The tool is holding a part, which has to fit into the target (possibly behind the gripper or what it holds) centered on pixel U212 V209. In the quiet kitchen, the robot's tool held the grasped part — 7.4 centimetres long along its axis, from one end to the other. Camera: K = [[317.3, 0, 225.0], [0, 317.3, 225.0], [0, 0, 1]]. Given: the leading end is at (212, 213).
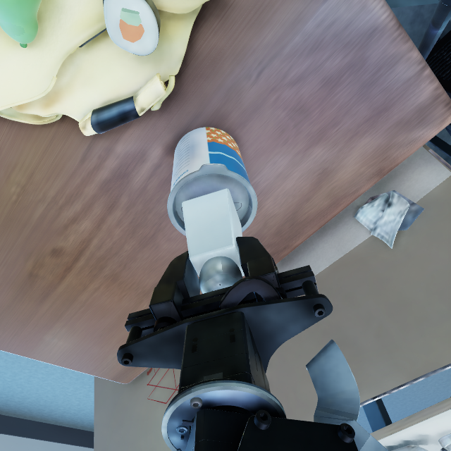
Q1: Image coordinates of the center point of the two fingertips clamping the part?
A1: (218, 256)
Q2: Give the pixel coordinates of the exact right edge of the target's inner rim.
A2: (252, 205)
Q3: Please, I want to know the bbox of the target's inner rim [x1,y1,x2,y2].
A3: [173, 174, 252, 239]
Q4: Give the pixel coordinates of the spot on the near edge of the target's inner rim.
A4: (209, 174)
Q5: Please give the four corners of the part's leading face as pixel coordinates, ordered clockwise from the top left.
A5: (181, 201), (228, 186), (241, 225), (198, 237)
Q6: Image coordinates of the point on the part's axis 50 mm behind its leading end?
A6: (218, 262)
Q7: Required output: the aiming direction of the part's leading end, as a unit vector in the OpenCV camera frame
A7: [-0.10, -0.62, 0.78]
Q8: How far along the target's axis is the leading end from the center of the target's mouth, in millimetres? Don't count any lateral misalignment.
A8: 2 mm
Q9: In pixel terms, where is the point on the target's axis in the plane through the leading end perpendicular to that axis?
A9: (213, 210)
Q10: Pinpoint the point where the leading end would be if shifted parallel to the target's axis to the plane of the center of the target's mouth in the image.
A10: (212, 212)
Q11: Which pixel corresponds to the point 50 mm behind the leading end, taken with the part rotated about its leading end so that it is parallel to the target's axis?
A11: (216, 262)
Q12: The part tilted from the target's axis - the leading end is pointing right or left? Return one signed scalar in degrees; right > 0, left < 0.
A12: -1
